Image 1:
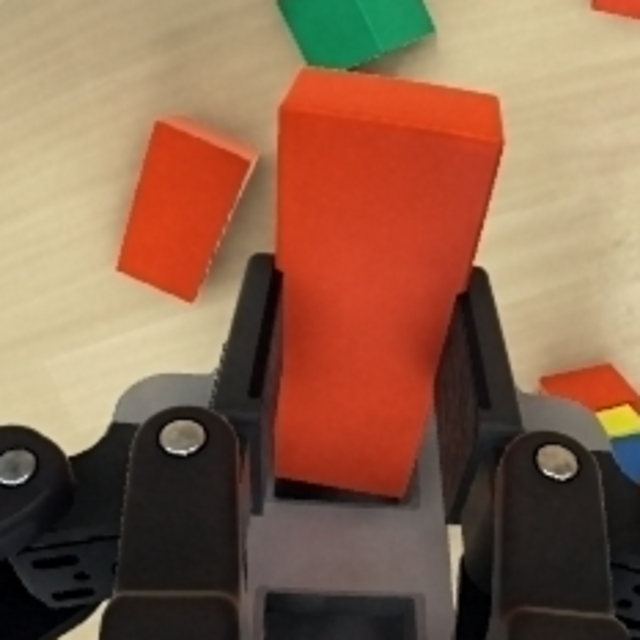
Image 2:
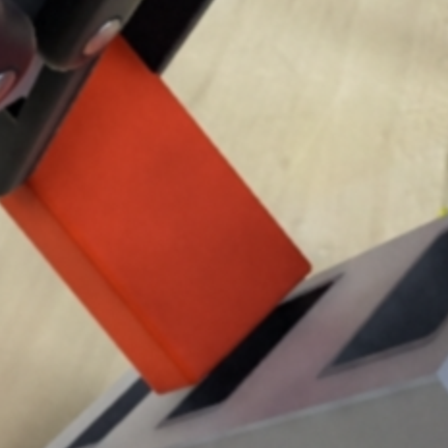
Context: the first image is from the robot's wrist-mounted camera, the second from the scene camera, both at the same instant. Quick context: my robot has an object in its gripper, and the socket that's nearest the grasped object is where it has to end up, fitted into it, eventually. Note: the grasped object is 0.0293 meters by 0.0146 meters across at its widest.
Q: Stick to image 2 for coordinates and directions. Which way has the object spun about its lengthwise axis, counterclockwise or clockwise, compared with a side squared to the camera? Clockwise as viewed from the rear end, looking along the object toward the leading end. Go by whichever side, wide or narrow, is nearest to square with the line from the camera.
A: counterclockwise
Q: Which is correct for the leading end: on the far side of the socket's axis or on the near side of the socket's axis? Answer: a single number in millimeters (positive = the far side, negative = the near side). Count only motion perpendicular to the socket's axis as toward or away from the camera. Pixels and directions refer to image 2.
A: 0.0
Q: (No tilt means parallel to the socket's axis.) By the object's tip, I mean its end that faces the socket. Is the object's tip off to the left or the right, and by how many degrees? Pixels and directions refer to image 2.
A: The right, 1.7°
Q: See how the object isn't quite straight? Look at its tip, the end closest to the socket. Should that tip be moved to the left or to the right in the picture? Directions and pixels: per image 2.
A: Left
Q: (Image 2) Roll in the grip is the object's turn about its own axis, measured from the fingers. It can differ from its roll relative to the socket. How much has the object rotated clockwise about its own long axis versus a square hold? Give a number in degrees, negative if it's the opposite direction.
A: 6.5
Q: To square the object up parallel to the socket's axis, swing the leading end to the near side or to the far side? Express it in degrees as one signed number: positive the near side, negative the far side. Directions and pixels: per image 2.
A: -0.9
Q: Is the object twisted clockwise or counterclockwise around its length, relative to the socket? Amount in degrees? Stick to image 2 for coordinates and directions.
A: clockwise, 8.3 degrees
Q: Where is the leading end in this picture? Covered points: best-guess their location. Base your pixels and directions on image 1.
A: [343, 462]
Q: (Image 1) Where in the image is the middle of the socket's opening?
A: [342, 470]
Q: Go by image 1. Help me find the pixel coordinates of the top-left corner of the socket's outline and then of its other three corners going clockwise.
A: [277, 435], [407, 443], [411, 505], [272, 498]
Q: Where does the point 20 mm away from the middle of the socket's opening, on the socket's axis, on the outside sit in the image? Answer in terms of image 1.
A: [351, 422]
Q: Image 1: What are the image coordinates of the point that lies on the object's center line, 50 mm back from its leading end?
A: [367, 303]
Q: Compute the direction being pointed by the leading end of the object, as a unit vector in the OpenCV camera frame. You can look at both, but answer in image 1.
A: [-0.06, 0.68, 0.73]
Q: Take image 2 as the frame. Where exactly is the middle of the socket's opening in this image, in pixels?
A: [251, 349]
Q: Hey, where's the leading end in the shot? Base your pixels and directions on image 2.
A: [237, 333]
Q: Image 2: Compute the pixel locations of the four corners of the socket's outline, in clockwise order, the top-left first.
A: [273, 307], [336, 279], [223, 401], [163, 421]
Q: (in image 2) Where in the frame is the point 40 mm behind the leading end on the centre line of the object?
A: [76, 136]
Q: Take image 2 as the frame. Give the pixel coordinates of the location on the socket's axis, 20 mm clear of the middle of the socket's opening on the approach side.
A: [174, 249]
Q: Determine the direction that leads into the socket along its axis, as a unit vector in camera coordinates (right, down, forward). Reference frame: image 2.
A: [0.61, 0.79, 0.06]
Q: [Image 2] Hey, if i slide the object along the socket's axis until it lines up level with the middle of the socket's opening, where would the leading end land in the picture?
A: [250, 349]
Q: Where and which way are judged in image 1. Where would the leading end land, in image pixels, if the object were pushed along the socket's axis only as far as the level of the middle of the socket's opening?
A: [341, 469]
